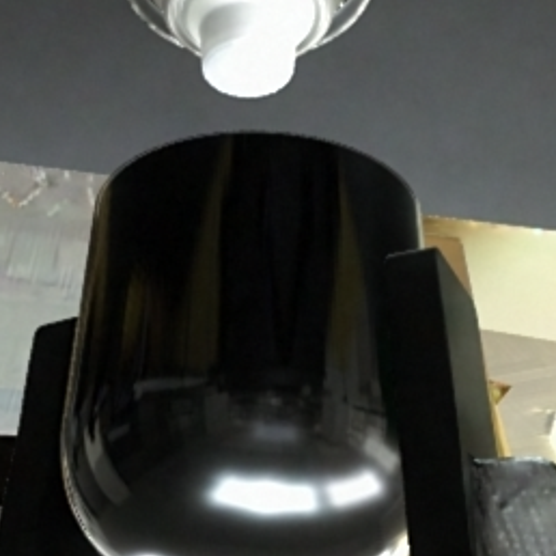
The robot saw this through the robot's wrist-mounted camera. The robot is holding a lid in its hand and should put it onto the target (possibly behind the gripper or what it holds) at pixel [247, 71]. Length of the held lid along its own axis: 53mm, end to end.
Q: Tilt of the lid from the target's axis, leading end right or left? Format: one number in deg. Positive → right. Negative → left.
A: 1
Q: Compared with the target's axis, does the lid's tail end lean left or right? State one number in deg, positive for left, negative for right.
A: 1
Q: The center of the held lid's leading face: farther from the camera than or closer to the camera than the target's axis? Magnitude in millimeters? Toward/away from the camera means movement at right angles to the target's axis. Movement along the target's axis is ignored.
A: 4.5 mm farther
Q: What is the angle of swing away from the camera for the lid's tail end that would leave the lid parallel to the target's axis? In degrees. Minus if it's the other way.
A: 1
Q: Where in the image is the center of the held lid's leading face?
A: x=257, y=224
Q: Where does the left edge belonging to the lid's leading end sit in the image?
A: x=96, y=221
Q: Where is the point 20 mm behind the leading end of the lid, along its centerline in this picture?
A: x=254, y=343
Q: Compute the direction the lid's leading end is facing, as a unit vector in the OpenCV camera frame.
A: [0.03, -0.77, 0.63]
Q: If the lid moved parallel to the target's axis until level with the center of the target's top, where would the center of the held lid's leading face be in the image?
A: x=257, y=87
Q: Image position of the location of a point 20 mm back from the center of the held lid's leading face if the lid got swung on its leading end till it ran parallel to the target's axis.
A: x=257, y=344
